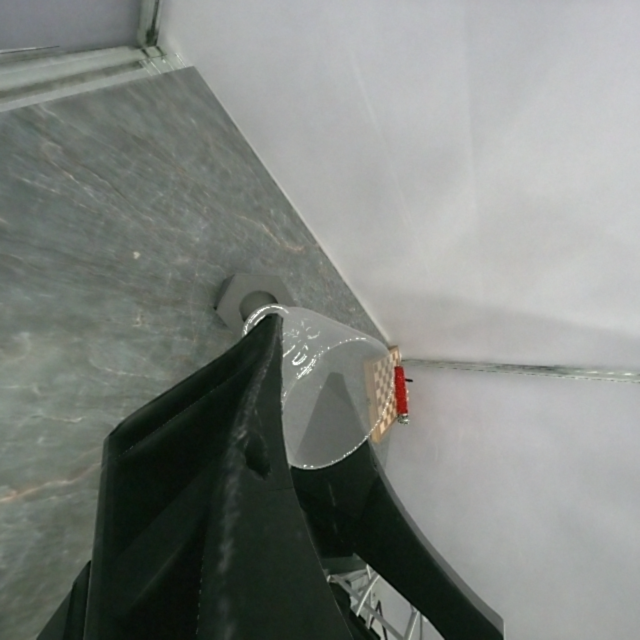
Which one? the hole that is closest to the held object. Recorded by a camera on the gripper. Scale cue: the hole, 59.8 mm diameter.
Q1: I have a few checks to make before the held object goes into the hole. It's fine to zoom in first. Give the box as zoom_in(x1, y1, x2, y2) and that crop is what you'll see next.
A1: zoom_in(160, 220, 400, 460)
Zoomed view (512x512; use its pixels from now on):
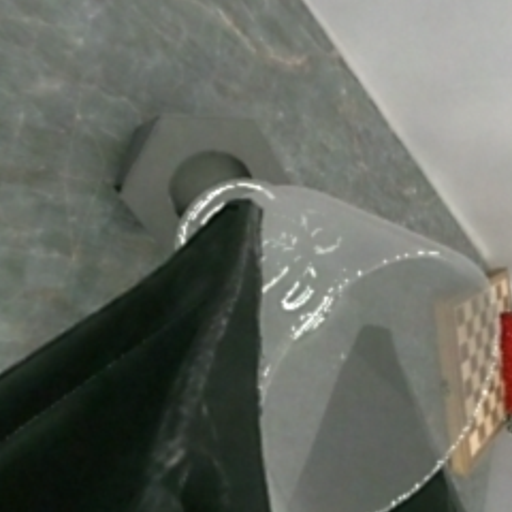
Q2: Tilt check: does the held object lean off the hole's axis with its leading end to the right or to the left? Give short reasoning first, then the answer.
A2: Leading end at (241, 239)
50 mm back along its center line: (284, 282)
If it were straight, that would be at (269, 286)
The difference has a component of 15.2 px to the right
At about 2.86 px/mm, that's 15.2 / 2.86 = 5.3 mm
Its back end leans asin(5.3 / 50) = 6° that way, so its leading end points to the left
Final answer: left
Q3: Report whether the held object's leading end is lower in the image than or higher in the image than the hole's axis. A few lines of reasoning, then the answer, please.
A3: Leading end at (241, 239), hole at (213, 191)
Gap along the axis ≈ 123.0 mm
Pushed straight in, it lands at (208, 184)
Its miss has a component of 7.8 px toward the top of the picture
Scale that way ≈ 1.36 px/mm
Offset = 7.8 / 1.36 = 5.7 mm
Final answer: higher
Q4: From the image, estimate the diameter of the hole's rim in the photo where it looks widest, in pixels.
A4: 86
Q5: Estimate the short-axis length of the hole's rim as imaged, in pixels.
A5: 80
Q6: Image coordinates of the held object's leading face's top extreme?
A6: (236, 178)
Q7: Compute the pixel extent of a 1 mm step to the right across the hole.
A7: 1.4
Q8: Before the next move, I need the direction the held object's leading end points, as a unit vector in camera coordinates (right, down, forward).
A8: [-0.50, -0.24, 0.83]
